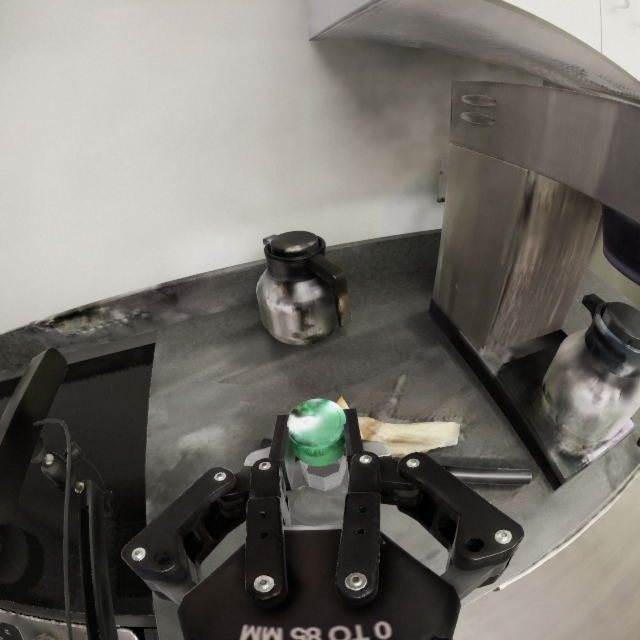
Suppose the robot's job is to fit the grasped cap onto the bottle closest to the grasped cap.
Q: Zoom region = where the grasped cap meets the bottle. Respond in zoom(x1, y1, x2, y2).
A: zoom(280, 410, 380, 510)
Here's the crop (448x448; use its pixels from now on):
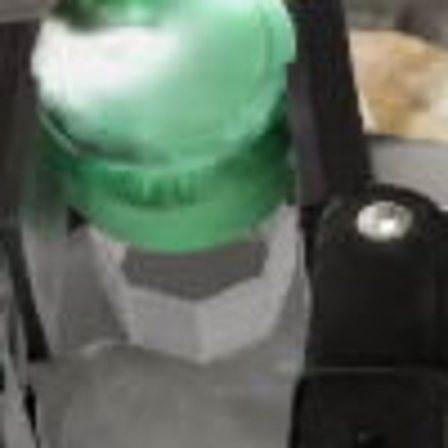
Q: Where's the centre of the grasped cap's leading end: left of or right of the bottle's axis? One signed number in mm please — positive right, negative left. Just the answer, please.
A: -0.3
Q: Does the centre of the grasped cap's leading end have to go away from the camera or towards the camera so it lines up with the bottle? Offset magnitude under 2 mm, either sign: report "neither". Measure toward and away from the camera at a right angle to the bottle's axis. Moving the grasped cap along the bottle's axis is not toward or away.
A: Towards
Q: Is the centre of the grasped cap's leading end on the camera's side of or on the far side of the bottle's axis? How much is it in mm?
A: 6.0 mm to the far side
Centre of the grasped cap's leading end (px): (180, 143)
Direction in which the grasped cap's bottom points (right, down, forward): [0.11, 0.79, 0.60]
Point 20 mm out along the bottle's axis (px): (182, 143)
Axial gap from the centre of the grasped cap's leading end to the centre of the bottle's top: 9.9 mm
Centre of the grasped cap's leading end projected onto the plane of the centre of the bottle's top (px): (184, 182)
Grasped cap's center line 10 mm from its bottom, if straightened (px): (175, 100)
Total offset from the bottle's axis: 6.0 mm
